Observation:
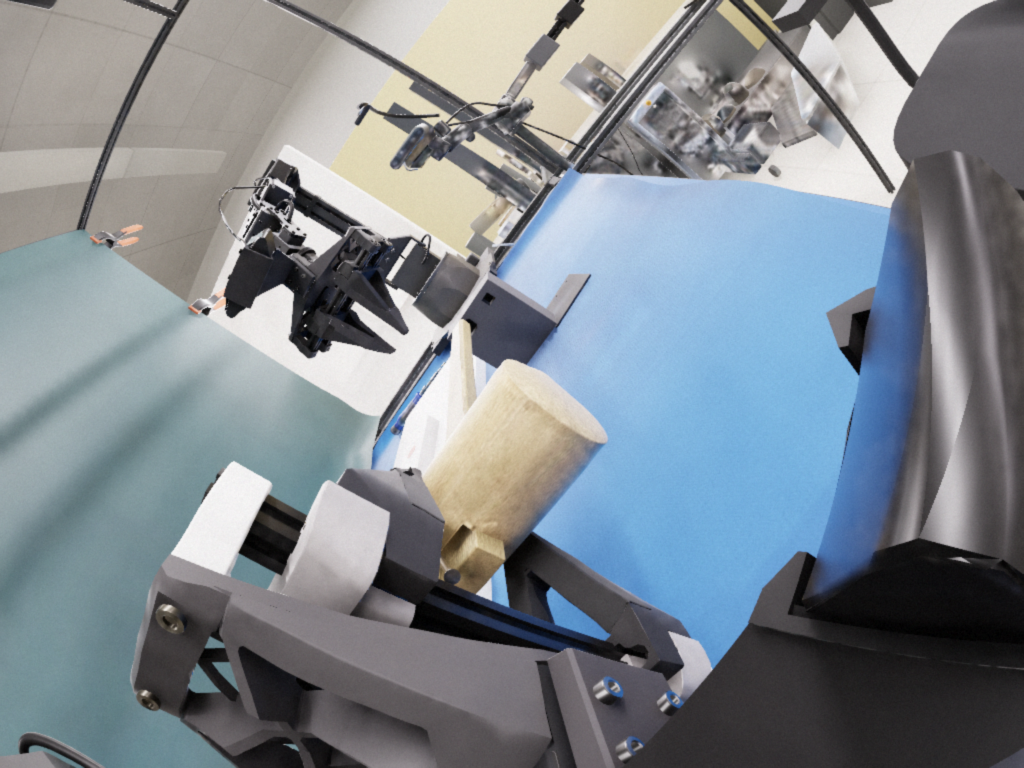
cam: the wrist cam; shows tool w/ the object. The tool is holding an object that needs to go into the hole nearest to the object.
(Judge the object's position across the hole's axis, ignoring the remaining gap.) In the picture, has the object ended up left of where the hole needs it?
Yes
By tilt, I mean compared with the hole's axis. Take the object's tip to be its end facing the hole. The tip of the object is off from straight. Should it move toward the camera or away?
toward
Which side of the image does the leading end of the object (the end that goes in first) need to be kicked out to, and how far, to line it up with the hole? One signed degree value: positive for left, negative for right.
-3°
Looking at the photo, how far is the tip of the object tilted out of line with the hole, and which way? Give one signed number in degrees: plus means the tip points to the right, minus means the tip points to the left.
-3°
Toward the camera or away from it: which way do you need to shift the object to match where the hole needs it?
Away
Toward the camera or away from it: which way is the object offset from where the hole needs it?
Toward
